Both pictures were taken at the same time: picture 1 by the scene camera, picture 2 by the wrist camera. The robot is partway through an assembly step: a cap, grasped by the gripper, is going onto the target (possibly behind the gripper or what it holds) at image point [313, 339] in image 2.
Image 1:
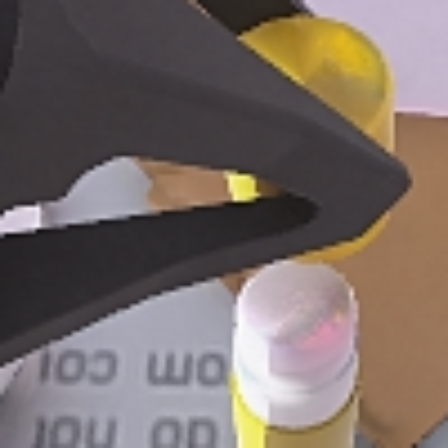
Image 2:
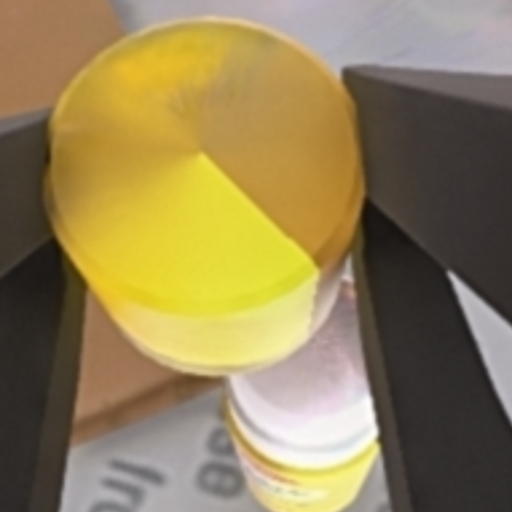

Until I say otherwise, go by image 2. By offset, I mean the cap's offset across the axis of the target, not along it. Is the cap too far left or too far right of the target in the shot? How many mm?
Left, 9.3 mm

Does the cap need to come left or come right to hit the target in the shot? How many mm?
Right, 9.3 mm

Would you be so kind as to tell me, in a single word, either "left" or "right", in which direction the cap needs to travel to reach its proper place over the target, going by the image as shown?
right

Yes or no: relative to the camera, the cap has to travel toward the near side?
Yes

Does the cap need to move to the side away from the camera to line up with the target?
No

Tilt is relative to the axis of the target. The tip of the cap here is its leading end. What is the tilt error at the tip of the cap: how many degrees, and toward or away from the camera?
5° away from the camera

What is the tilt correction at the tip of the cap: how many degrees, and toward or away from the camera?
5° toward the camera
